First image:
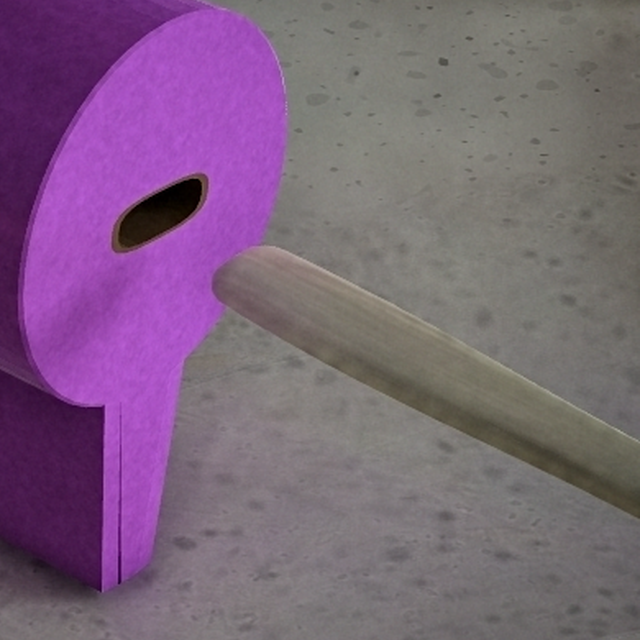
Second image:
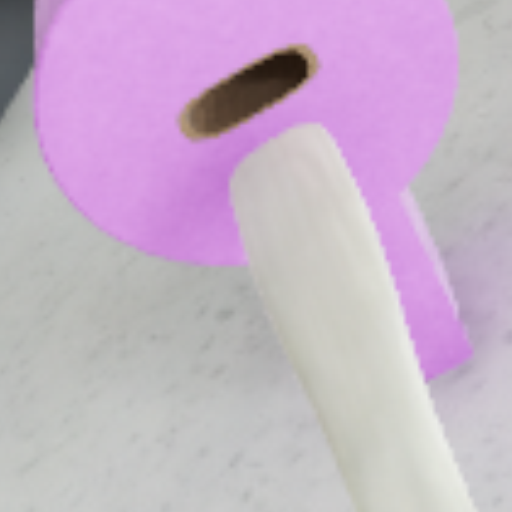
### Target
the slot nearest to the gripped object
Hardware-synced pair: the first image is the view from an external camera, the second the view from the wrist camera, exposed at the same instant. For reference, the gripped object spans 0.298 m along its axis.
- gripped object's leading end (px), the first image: (231, 264)
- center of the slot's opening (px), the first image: (160, 212)
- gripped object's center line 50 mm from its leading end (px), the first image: (474, 396)
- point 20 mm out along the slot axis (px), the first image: (252, 254)
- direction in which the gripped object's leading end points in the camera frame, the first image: [-0.78, -0.45, 0.45]
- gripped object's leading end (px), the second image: (274, 147)
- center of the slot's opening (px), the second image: (247, 92)
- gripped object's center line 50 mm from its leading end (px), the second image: (338, 325)
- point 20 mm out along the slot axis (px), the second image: (259, 145)
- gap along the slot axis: 15.1 mm
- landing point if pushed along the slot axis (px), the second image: (265, 107)
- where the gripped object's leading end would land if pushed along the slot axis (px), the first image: (162, 233)
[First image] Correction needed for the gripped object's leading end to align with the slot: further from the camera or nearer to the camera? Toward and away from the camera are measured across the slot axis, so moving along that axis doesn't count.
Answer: nearer
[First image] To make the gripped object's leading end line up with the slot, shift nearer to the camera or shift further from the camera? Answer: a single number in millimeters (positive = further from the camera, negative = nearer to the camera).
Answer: -3.2
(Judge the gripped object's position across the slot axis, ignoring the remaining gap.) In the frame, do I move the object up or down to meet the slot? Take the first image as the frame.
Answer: up
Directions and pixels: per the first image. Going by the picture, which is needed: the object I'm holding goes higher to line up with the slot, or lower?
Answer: higher
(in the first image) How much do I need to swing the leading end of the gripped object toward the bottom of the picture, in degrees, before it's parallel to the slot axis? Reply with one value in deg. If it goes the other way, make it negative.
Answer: +4
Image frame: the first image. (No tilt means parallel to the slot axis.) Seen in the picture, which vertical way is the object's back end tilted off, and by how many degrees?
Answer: Down, 4°
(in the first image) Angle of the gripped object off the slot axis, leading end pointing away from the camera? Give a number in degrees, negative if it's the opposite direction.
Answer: -4
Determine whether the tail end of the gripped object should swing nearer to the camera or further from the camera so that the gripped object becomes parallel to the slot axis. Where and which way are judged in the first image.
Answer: nearer
